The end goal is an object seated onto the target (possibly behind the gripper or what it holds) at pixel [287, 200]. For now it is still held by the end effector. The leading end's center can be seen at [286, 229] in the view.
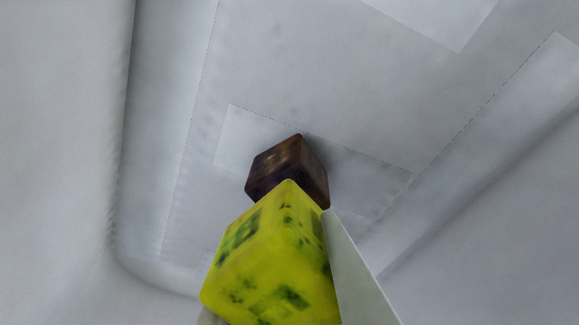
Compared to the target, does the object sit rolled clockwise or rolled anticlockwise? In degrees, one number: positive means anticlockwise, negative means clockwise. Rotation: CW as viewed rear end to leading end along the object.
10

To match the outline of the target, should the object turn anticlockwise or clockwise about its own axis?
clockwise

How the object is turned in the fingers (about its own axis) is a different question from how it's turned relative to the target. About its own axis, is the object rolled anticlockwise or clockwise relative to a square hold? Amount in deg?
anticlockwise, 12°

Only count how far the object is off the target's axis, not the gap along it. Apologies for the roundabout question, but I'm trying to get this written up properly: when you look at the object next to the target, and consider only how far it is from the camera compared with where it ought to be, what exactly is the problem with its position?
It's too close to the camera

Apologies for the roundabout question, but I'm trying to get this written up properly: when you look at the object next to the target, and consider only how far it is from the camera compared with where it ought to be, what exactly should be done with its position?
Move it farther from the camera

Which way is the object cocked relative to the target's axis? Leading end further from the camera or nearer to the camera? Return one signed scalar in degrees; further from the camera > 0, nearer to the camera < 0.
11

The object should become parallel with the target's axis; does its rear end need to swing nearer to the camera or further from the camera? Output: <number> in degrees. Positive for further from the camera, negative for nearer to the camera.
11

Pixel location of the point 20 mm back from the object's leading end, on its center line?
[283, 264]

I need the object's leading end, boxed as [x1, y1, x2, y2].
[225, 174, 346, 275]

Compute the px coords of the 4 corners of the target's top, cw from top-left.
[242, 191], [297, 163], [331, 209], [279, 231]

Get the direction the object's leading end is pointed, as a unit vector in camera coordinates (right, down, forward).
[0.02, -0.37, 0.93]

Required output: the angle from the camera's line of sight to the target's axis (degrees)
41°

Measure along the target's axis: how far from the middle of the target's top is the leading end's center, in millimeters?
32.3 mm

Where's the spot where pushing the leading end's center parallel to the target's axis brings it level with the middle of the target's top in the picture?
[290, 183]
